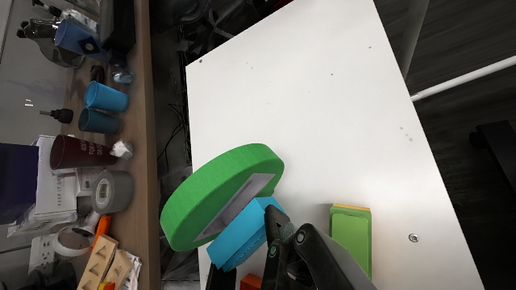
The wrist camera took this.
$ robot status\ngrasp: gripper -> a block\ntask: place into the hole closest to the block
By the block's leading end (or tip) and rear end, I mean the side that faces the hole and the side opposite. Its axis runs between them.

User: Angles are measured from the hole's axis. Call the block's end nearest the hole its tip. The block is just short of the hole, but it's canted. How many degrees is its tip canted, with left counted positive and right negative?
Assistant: -3.1°

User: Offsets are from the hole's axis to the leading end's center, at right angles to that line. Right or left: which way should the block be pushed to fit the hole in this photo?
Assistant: It should be pushed to the right.

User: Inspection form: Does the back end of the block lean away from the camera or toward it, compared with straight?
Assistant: The back end leans 3.1° toward the camera.
